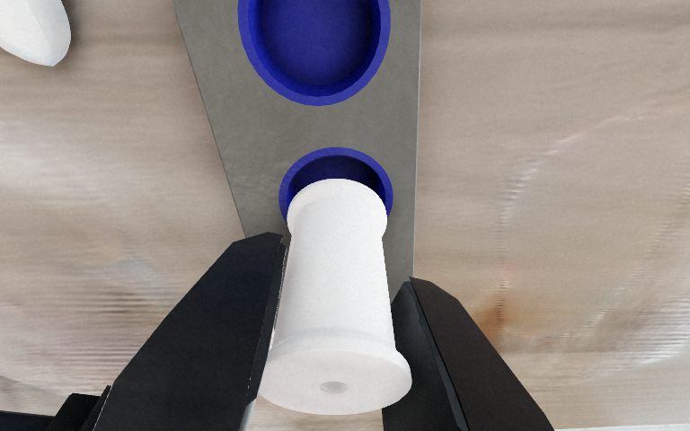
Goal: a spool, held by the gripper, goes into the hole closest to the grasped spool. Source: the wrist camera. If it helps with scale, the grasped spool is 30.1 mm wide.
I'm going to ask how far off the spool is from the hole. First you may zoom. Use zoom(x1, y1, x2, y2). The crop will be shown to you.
zoom(60, 1, 490, 431)
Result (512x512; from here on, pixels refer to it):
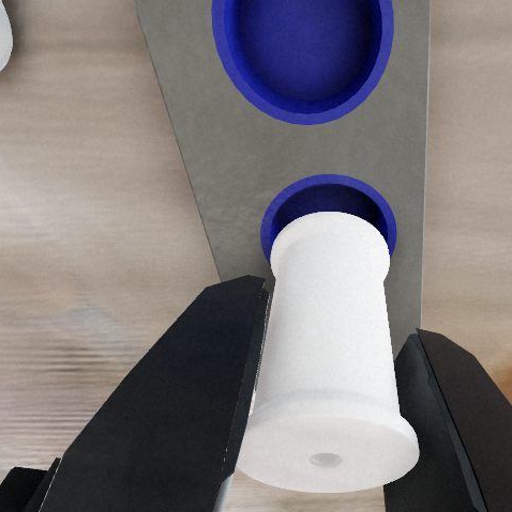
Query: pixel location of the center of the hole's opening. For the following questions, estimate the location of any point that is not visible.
(329, 239)
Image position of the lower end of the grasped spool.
(330, 259)
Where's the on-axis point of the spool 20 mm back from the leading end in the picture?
(328, 319)
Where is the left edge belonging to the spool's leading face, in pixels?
(272, 260)
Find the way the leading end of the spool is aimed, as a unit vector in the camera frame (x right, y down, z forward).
[0.00, -0.65, 0.76]
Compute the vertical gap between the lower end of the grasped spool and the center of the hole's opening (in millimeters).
3.5
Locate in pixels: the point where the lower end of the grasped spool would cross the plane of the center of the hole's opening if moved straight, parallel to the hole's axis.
(329, 252)
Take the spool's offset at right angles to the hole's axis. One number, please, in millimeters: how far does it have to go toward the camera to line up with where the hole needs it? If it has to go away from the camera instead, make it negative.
+4.0 mm
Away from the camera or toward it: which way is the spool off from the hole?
away
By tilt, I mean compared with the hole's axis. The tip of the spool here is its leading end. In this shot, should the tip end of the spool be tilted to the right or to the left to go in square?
It should be tilted to the left.
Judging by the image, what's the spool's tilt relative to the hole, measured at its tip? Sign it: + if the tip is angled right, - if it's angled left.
3°
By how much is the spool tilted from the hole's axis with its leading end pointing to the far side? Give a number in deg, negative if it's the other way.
-9
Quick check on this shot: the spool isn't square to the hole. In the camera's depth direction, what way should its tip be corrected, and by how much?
Away from the camera, 9°
